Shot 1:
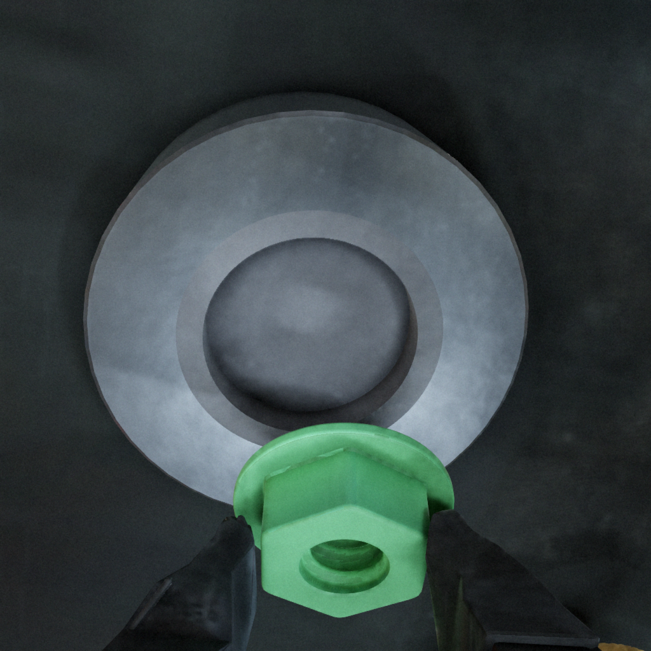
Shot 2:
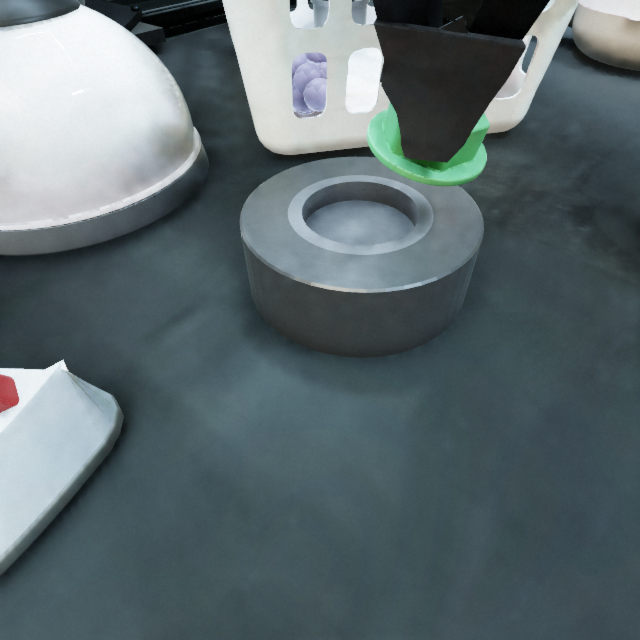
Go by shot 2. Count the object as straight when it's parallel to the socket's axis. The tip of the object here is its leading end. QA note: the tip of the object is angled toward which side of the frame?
Left

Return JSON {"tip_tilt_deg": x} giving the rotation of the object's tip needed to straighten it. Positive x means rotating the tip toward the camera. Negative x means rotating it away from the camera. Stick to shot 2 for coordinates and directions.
{"tip_tilt_deg": 8}

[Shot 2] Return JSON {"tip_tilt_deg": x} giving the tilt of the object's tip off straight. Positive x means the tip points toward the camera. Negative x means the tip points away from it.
{"tip_tilt_deg": -8}

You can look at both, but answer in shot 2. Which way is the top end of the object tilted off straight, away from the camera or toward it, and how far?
Toward the camera, 8 degrees

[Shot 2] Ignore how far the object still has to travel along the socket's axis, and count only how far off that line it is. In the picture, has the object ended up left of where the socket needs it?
No
